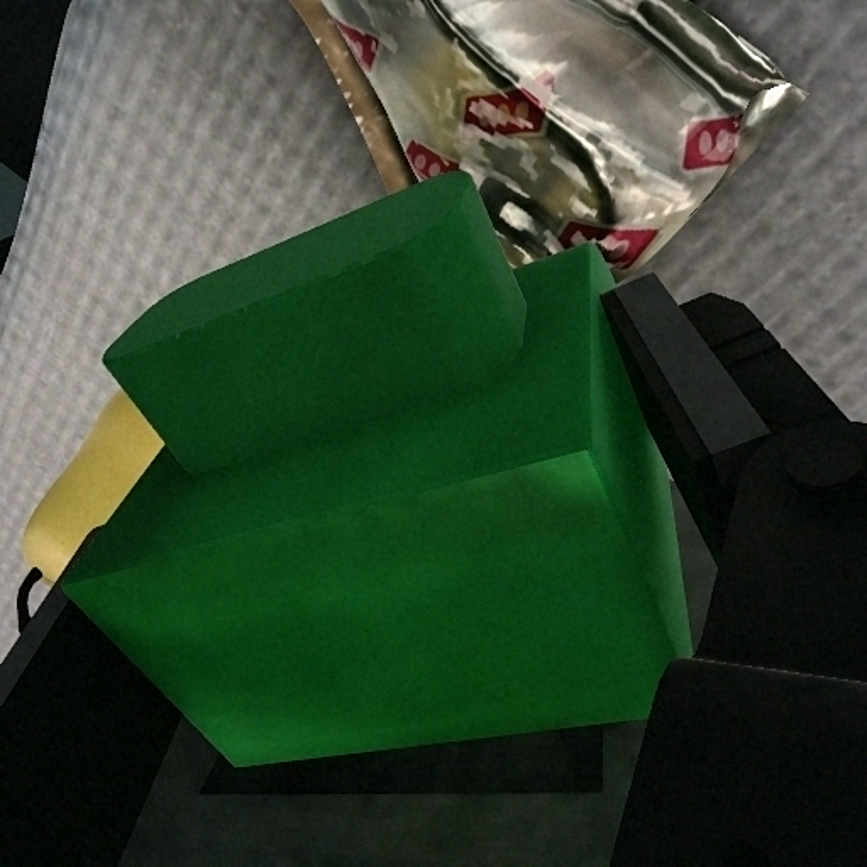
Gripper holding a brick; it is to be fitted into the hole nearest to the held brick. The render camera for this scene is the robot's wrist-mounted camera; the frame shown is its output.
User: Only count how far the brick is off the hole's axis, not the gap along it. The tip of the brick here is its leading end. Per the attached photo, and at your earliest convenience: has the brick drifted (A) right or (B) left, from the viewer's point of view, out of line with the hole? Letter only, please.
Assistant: A
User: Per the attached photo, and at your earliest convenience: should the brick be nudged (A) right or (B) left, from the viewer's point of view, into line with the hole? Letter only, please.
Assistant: B
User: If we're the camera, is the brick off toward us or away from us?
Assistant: toward us
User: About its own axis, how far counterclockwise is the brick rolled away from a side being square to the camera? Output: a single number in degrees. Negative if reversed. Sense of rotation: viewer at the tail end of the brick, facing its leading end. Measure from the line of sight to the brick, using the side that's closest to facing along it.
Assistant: -28
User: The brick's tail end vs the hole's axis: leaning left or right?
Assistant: Left
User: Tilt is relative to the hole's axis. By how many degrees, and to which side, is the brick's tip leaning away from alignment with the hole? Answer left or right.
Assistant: 9 degrees, right
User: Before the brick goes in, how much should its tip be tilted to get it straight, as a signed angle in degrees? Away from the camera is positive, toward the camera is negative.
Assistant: -3°
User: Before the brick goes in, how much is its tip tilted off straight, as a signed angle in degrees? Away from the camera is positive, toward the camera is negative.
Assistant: +3°
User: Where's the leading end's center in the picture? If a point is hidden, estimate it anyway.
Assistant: x=468, y=566
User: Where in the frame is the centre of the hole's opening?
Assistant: x=425, y=642
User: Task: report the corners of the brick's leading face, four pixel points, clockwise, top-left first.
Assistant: x=344, y=488, x=658, y=402, x=701, y=711, x=233, y=768
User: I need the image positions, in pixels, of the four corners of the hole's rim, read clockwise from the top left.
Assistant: x=322, y=553, x=605, y=521, x=602, y=792, x=198, y=794
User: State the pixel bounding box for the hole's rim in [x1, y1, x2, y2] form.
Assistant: [198, 521, 605, 794]
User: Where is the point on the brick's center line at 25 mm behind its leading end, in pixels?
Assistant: x=396, y=442
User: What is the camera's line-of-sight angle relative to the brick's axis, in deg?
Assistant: 51 degrees
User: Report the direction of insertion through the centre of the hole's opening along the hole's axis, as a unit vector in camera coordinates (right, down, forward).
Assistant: [0.28, 0.86, 0.43]
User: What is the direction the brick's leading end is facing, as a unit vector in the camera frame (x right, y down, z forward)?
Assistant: [0.42, 0.77, 0.48]
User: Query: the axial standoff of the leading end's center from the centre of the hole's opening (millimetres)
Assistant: 25 mm
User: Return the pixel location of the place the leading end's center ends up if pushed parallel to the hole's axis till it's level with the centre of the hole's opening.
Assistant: x=506, y=679
